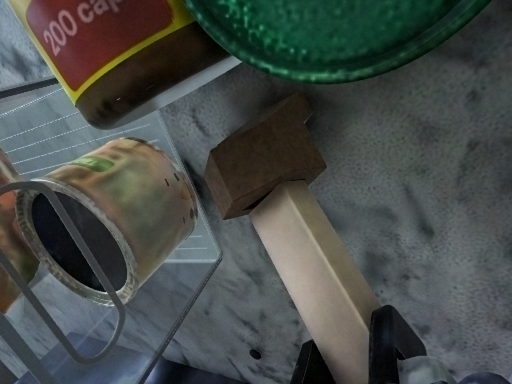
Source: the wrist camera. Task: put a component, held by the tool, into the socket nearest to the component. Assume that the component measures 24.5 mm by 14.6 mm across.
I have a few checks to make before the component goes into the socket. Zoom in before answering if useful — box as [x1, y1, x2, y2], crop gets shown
[140, 114, 410, 384]
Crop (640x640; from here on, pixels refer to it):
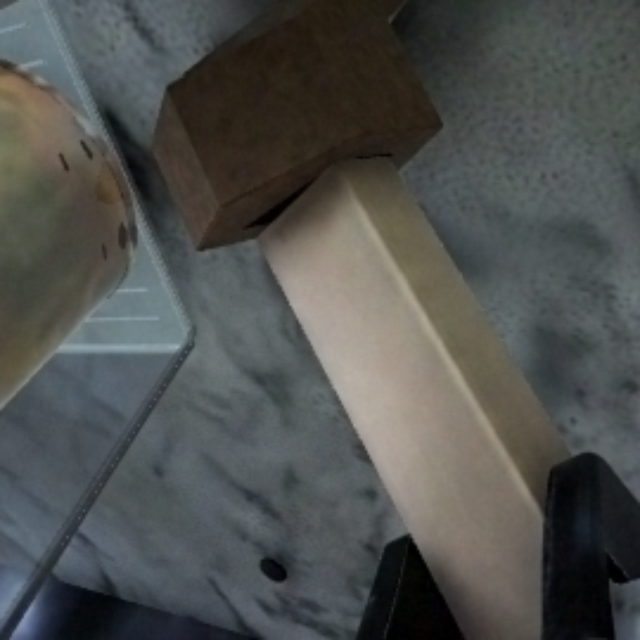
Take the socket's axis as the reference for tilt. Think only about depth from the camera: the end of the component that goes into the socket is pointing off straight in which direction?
Away from the camera
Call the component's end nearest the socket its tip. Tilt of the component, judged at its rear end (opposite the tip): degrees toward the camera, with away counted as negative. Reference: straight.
7°
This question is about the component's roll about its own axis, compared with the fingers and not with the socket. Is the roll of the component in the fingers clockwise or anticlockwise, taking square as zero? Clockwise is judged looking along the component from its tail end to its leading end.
anticlockwise
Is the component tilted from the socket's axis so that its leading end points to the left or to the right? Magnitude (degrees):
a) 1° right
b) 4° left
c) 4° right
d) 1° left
b
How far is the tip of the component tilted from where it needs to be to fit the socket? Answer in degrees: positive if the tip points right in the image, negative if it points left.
-4°
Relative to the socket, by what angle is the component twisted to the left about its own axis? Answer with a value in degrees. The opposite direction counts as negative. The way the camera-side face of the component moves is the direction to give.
3
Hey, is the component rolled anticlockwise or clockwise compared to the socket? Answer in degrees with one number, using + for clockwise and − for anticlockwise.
-3
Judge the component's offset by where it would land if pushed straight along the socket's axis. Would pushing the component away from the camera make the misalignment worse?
No
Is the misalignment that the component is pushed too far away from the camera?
No
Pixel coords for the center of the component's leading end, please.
(320, 197)
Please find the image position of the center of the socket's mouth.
(317, 191)
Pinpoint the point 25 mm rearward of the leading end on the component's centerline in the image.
(390, 320)
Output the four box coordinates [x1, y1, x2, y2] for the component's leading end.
[253, 154, 388, 238]
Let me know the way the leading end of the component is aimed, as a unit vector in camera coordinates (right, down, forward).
[-0.45, -0.82, 0.36]
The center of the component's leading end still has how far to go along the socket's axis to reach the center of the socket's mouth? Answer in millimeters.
2.0 mm
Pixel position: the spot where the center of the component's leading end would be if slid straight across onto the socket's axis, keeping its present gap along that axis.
(322, 201)
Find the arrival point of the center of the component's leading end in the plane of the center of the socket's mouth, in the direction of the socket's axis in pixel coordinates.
(315, 187)
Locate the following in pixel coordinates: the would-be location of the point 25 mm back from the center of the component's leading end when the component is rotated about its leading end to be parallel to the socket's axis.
(382, 326)
